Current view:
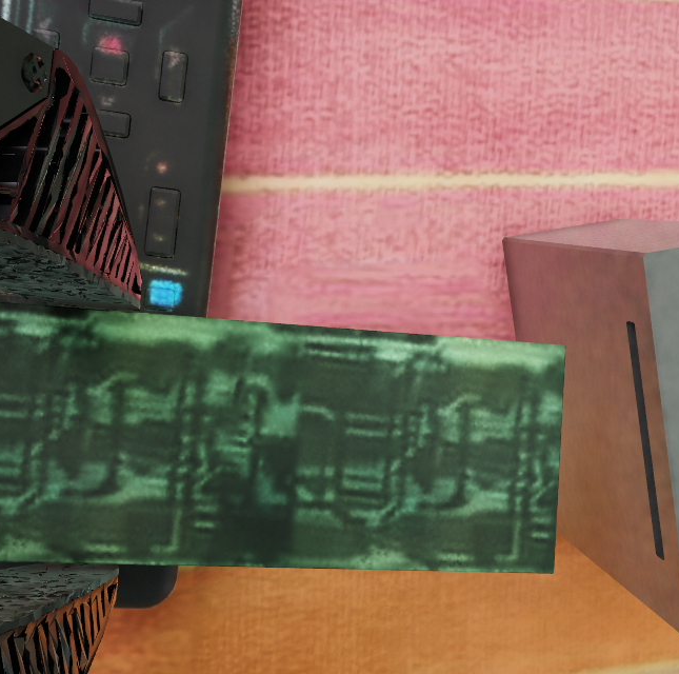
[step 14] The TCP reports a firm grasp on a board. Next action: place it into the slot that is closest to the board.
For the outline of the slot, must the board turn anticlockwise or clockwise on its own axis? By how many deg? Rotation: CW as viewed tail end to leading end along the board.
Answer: clockwise, 10°

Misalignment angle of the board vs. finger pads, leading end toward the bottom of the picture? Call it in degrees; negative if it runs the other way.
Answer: 0

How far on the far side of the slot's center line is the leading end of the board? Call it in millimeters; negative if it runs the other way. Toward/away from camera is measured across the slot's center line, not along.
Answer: 6.4

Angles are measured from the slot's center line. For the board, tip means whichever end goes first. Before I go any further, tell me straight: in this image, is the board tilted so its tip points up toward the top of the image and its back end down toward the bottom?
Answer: No

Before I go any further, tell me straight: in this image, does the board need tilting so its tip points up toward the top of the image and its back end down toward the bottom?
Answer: Yes
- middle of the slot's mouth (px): (645, 441)
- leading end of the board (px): (559, 458)
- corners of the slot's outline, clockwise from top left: (626, 320), (634, 322), (664, 561), (656, 555)
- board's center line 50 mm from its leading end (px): (272, 445)
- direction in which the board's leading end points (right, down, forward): [0.96, 0.07, 0.27]
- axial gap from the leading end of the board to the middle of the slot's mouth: 14.2 mm
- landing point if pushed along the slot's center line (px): (633, 442)
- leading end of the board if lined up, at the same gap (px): (570, 458)
